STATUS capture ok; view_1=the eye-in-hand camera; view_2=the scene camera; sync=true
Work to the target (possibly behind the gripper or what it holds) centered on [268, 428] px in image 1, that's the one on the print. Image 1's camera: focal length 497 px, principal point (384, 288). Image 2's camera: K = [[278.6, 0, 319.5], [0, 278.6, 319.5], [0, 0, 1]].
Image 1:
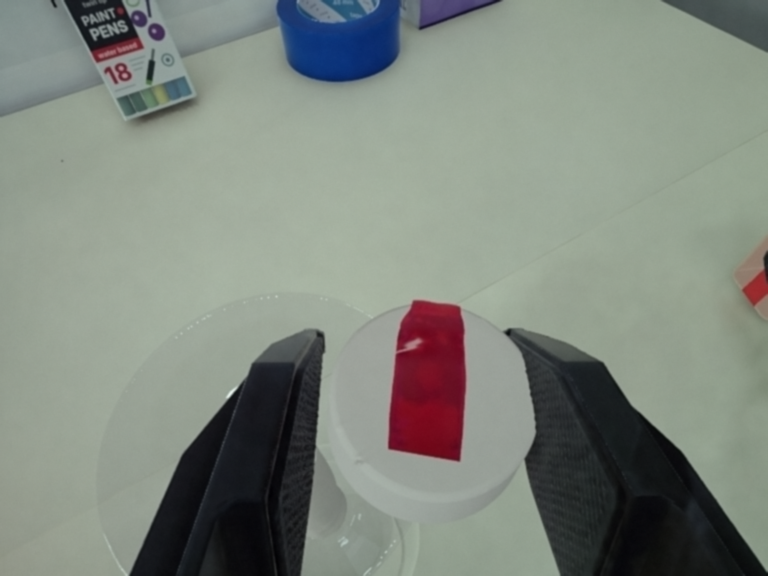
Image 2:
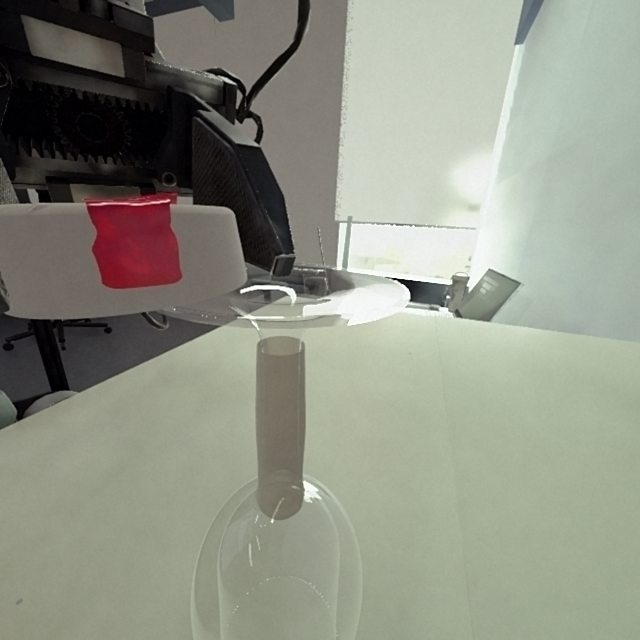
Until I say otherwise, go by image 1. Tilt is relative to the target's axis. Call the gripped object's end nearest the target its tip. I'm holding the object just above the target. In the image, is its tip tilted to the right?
No
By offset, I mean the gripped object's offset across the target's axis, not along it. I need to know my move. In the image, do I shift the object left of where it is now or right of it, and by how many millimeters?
Left of it, 32 mm
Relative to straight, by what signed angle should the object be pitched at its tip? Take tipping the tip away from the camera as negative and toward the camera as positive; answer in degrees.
+2°
